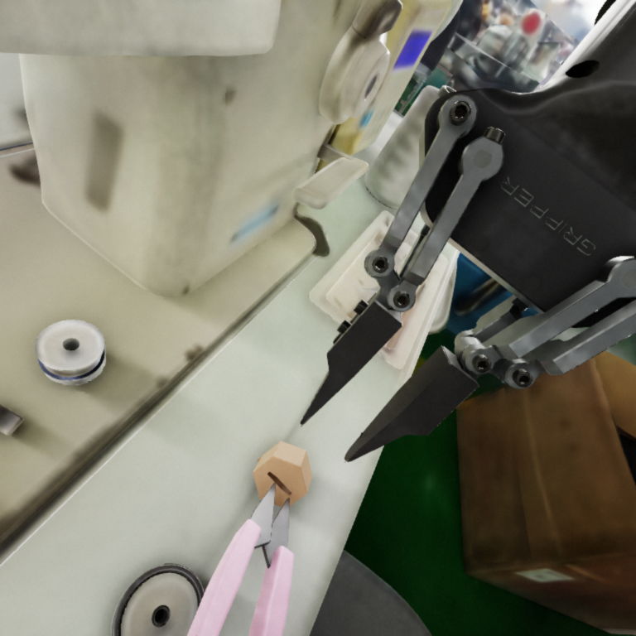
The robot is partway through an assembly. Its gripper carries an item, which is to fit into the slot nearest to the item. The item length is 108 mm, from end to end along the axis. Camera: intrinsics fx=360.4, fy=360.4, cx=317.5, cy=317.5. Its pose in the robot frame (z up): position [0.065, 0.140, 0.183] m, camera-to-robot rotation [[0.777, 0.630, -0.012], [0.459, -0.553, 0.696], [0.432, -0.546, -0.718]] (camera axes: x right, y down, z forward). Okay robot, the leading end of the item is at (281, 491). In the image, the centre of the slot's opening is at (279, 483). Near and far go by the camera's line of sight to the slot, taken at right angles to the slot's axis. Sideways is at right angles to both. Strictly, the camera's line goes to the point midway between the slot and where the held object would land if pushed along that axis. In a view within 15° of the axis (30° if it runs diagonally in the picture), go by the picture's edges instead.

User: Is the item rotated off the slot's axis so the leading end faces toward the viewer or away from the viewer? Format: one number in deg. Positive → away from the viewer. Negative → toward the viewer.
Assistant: 6
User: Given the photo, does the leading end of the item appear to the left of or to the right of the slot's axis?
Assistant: right
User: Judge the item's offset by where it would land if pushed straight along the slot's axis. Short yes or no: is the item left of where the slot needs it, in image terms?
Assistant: No
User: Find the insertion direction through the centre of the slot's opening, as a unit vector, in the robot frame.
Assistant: [0.00, 0.84, -0.54]
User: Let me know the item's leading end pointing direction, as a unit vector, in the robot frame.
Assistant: [0.00, 0.78, -0.63]
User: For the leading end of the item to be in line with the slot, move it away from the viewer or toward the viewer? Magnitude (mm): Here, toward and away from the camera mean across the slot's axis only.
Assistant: 0.7 mm toward
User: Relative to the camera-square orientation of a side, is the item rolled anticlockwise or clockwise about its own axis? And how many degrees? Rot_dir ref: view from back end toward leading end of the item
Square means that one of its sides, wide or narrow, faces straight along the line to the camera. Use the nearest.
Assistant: 30° clockwise
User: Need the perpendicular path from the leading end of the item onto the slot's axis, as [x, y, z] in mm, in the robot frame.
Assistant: [-2.3, 0.0, 0.0]
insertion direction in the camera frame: [0.16, -0.17, 0.97]
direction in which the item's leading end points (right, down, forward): [0.08, -0.09, 0.99]
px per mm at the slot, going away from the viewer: 1.9
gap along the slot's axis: 3.2 mm
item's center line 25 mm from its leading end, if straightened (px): (265, 532)
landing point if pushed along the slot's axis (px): (283, 486)
